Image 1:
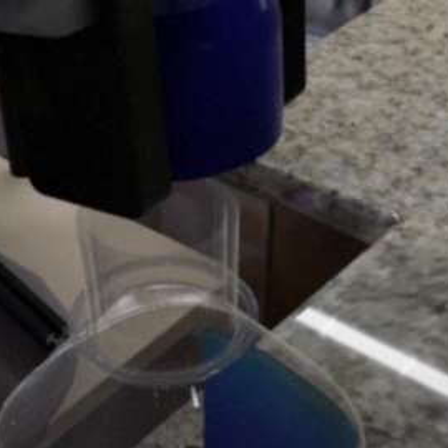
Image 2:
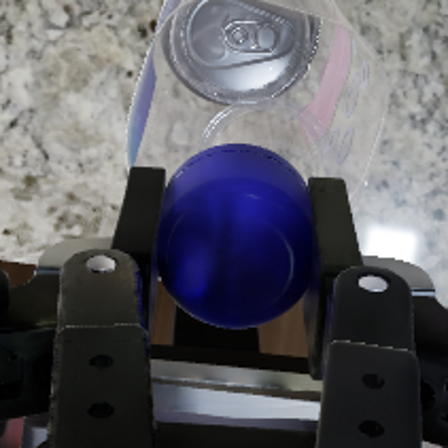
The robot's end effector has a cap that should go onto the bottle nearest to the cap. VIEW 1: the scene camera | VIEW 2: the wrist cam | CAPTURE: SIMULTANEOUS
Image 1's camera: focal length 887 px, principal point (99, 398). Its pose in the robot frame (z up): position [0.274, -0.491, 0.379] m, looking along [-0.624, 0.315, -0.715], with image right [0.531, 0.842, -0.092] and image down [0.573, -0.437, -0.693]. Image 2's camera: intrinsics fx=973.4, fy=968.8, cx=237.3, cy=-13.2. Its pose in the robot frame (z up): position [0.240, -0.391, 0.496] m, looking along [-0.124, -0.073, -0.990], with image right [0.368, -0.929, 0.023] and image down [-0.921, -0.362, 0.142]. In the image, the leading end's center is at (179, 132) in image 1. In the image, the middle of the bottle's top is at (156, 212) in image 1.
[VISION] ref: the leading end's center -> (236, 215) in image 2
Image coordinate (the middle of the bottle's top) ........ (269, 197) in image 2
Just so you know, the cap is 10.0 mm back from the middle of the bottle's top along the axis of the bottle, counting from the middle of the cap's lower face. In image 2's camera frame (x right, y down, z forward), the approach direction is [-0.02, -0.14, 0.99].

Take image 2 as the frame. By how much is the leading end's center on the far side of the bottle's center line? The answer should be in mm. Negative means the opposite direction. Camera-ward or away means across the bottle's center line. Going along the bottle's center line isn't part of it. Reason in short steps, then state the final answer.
Image 2: leading end at (236, 215), bottle at (269, 197)
Image 1: leading end at (179, 132), bottle at (156, 212)
Let g be the gap along the axis, d the offset away from image 2's camera, and s the offset to the right in image 2
s ≈ -7.0 mm
In image 2 it looks 2.5 mm out along the axis: 0.35 g + 0.93 d + 0.04 s = 2.5
In image 1 it looks 11.5 mm out along the axis: 0.83 g + 0.28 d - 0.49 s = 11.5
Solving: g = 10.0 mm, d = -0.8 mm
Answer: -0.8
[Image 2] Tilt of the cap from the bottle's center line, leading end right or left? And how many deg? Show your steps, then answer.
Leading end at (236, 215)
20 mm back along its center line: (235, 263)
If it were straight, that would be at (239, 256)
The difference has a component of 4.1 px left
At about 5.6 px/mm, that's 4.1 / 5.6 = 0.7 mm
Its rear end leans asin(0.7 / 20) = 2° that way, so its leading end points right
Answer: Right, 2°
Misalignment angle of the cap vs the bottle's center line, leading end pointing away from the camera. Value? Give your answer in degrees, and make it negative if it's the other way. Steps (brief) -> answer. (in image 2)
Leading end at (236, 215)
20 mm back along its center line: (235, 263)
If it were straight, that would be at (239, 256)
The difference has a component of 6.3 px away from the camera
At about 5.29 px/mm, that's 6.3 / 5.29 = 1.2 mm
Its rear end leans asin(1.2 / 20) = 3° that way, so its leading end points toward the camera
Answer: -3
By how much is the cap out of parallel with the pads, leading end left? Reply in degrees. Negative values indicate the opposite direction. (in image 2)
0
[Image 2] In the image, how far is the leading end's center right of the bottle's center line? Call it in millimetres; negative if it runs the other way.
-7.0
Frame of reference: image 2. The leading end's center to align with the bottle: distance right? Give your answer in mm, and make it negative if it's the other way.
7.0
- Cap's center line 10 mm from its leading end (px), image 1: (175, 66)
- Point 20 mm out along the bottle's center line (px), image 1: (149, 90)
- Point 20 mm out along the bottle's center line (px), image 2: (275, 234)
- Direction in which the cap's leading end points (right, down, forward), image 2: [0.01, -0.20, 0.98]
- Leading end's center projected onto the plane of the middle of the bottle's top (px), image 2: (235, 197)
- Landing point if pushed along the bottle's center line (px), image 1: (181, 189)
